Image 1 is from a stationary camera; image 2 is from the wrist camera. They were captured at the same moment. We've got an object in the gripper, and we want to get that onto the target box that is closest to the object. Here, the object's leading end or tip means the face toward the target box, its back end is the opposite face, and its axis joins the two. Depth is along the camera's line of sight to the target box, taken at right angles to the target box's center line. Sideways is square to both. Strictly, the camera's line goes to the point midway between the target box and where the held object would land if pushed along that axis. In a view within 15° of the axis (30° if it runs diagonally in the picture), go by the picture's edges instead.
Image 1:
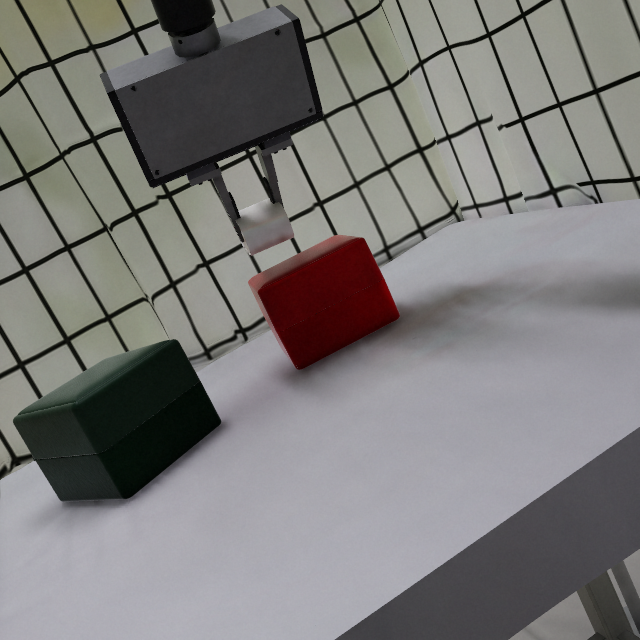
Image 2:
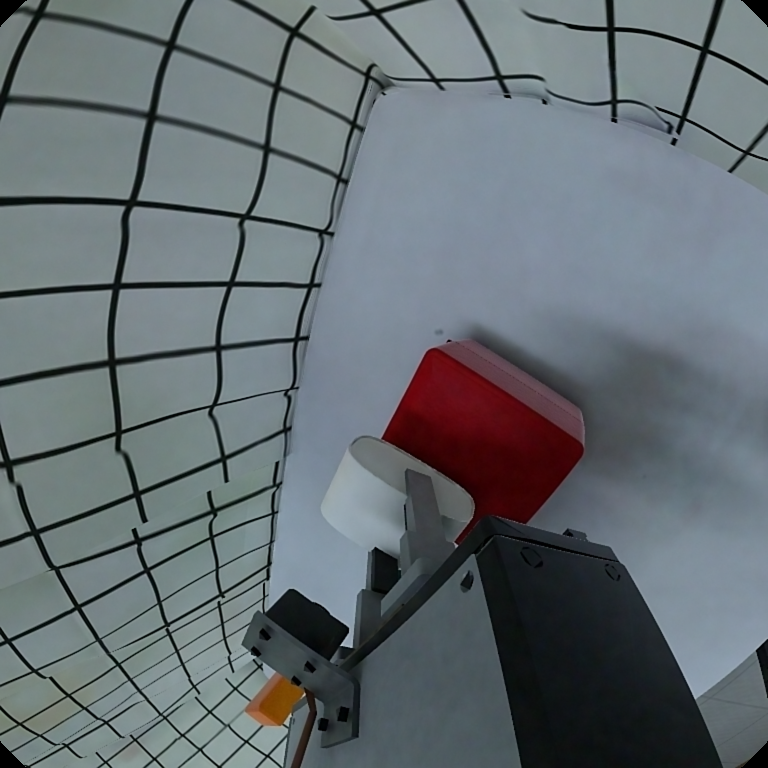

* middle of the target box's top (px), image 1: (300, 257)
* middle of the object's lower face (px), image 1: (268, 243)
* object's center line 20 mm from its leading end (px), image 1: (260, 223)
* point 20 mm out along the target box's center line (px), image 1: (290, 237)
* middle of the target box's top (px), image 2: (460, 468)
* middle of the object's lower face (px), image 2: (405, 490)
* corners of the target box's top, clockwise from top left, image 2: (432, 365), (567, 455), (482, 555), (373, 475)
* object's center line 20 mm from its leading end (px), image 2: (394, 508)
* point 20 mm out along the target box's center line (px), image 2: (449, 483)
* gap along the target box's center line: 23 mm
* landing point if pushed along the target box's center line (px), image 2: (421, 474)
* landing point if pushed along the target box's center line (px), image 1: (279, 265)

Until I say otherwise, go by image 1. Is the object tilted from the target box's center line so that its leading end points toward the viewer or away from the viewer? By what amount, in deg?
9 deg away

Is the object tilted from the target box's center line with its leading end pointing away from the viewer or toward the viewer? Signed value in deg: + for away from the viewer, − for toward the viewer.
9

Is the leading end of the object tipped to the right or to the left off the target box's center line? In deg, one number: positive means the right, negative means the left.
-5

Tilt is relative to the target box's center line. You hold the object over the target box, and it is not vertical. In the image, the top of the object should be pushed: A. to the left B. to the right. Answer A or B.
A

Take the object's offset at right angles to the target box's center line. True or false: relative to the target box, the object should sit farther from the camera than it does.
False

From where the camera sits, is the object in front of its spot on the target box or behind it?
behind

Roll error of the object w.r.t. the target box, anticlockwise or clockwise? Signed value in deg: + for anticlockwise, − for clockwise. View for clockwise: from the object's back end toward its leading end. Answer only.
0

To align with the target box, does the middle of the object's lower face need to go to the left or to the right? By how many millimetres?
21 mm right

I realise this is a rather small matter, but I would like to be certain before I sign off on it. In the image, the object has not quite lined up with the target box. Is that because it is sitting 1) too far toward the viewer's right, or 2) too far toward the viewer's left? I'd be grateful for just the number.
2
